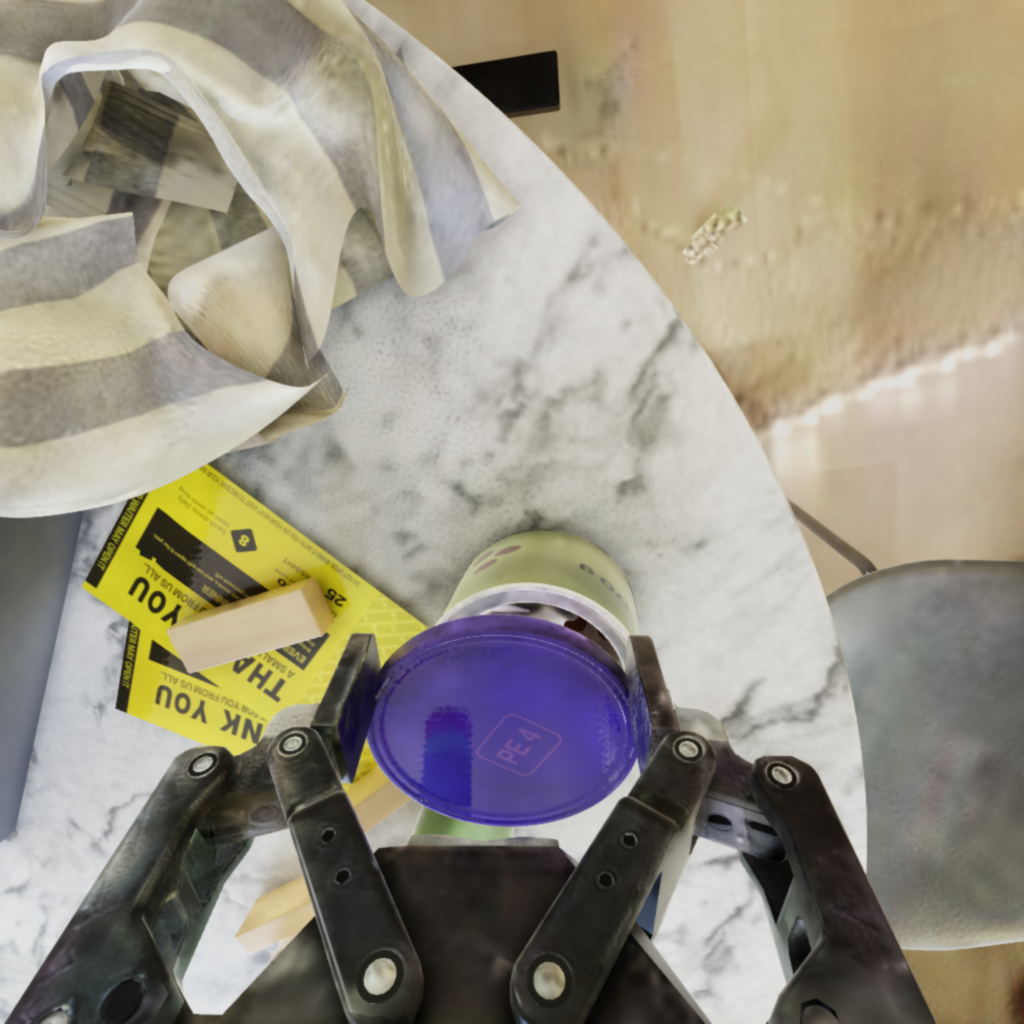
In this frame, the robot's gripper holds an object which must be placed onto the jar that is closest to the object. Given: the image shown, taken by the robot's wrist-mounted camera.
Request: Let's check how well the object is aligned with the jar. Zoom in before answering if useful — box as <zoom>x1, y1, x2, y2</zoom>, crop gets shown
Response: <zoom>330, 480, 780, 930</zoom>
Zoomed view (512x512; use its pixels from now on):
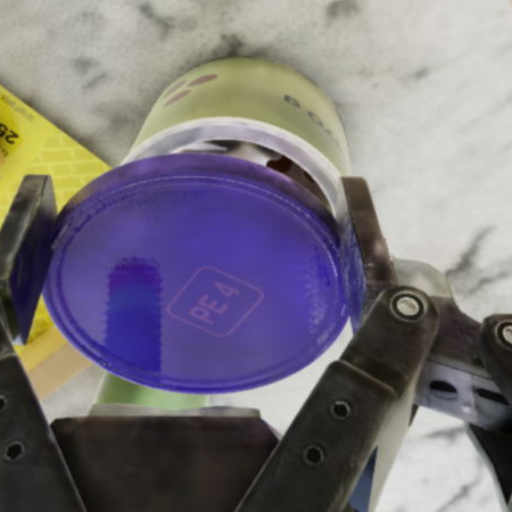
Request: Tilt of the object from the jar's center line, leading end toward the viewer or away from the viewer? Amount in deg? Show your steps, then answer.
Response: If it were straight, the object would be seen about 38° from end-on
It's seen about 47° from end-on
Its rear end leans 47 - 38 = 9° away from the viewer, so its leading end points toward the viewer
Final answer: toward, 9°
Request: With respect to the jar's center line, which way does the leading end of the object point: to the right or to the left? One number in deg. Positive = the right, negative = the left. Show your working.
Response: Leading end at (197, 274)
10 mm back along its center line: (195, 303)
If it were straight, that would be at (191, 297)
The difference has a component of 4.5 px to the right
At about 3.71 px/mm, that's 4.5 / 3.71 = 1.2 mm
Its rear end leans asin(1.2 / 10) = 7° that way, so its leading end points to the left
Final answer: -7
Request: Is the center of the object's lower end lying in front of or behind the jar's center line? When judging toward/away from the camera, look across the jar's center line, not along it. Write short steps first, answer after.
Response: Leading end at (197, 274), jar at (227, 244)
Gap along the axis ≈ 22.9 mm
Pushed straight on, it lands at (207, 228)
Its miss has a component of 11.0 px toward the viewer
Scale that way ≈ 2.71 px/mm
Offset = 11.0 / 2.71 = 4.1 mm
Final answer: in front
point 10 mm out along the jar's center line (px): (224, 264)
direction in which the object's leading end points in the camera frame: [0.04, -0.46, 0.89]
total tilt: 12°
